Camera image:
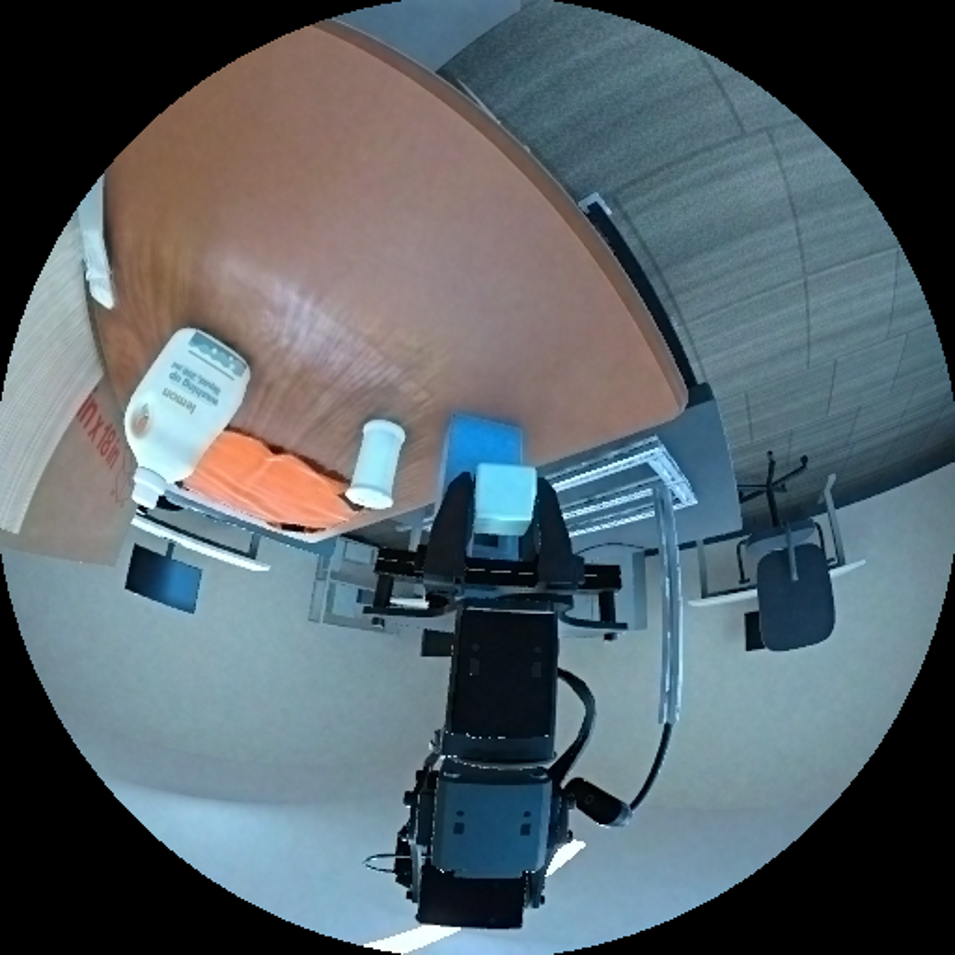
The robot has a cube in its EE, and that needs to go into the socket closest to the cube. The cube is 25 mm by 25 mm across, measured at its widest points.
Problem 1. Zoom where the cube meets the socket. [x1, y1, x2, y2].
[340, 420, 530, 610]
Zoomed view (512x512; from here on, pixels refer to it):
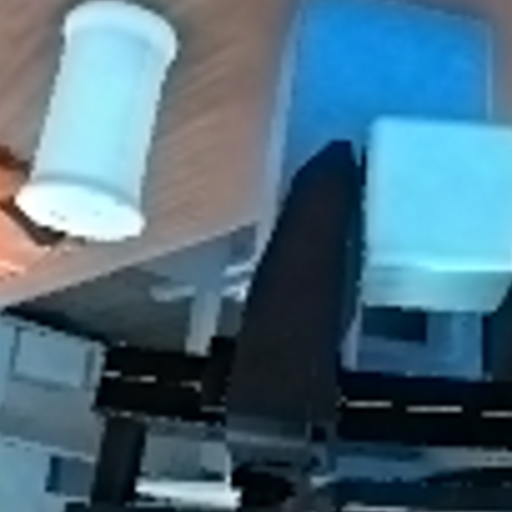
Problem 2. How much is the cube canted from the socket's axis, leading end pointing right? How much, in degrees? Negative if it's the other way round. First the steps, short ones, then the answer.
Leading end at (434, 242)
20 mm back along its center line: (445, 201)
If it were straight, that would be at (476, 201)
The difference has a component of 29.0 px left
At about 6.07 px/mm, that's 29.0 / 6.07 = 4.8 mm
Its back end leans asin(4.8 / 20) = 14° that way, so its leading end points right
=> 14
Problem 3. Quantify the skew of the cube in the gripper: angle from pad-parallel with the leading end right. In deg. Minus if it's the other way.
0
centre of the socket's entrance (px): (382, 265)
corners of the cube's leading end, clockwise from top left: (369, 172), (505, 182), (502, 315), (359, 305)
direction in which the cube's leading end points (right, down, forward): [-0.02, 0.41, 0.91]
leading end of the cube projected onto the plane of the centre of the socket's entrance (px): (407, 269)
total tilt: 14°
